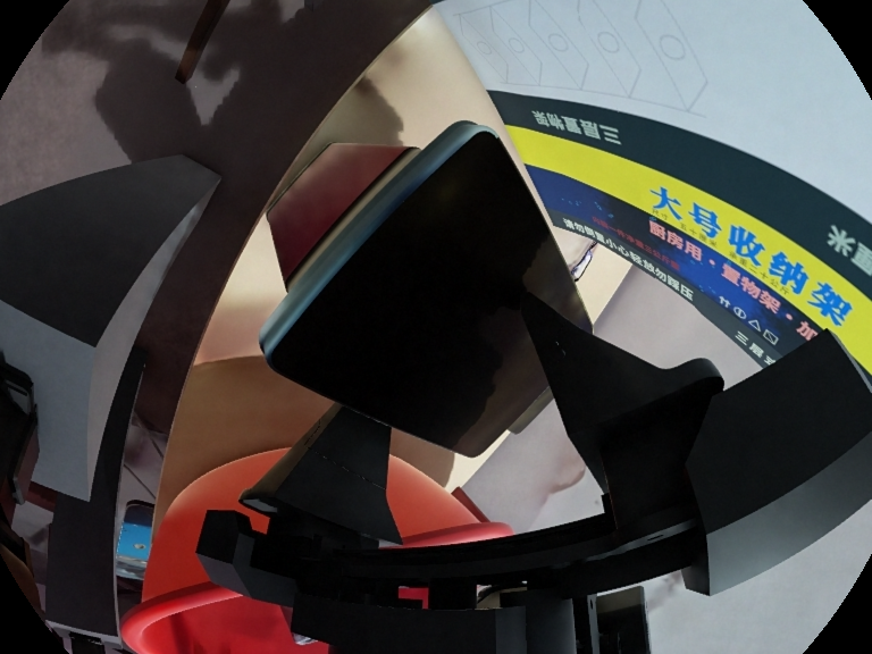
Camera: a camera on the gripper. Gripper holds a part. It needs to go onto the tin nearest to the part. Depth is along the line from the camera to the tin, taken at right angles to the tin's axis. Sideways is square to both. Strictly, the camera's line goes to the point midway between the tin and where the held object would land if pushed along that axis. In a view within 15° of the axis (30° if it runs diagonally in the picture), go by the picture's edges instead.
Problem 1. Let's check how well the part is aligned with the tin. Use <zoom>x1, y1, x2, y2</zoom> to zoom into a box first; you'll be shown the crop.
<zoom>90, 70, 630, 610</zoom>
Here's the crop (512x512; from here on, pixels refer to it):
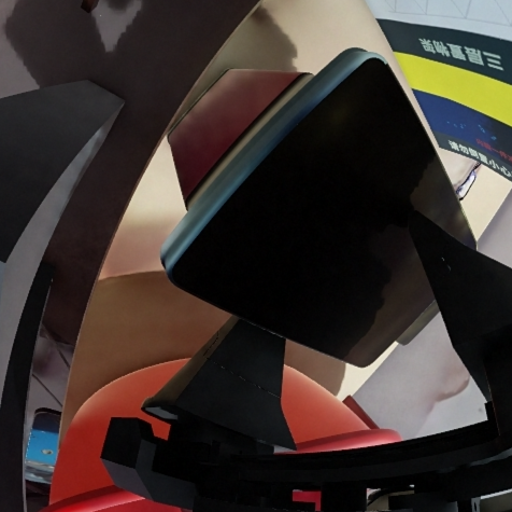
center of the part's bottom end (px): [357, 246]
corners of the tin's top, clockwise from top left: [317, 68], [420, 212], [332, 309], [183, 215]
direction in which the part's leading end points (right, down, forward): [-0.47, -0.49, 0.74]
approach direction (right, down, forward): [-0.49, -0.48, 0.73]
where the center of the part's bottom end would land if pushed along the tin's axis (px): [306, 200]

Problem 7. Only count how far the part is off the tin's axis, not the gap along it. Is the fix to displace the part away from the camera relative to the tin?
Yes

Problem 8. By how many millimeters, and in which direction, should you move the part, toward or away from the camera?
15 mm away from the camera

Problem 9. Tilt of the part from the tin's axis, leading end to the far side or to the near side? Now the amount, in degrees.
1° to the far side

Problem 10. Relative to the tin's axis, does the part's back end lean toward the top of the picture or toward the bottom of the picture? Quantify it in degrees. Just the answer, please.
1° down
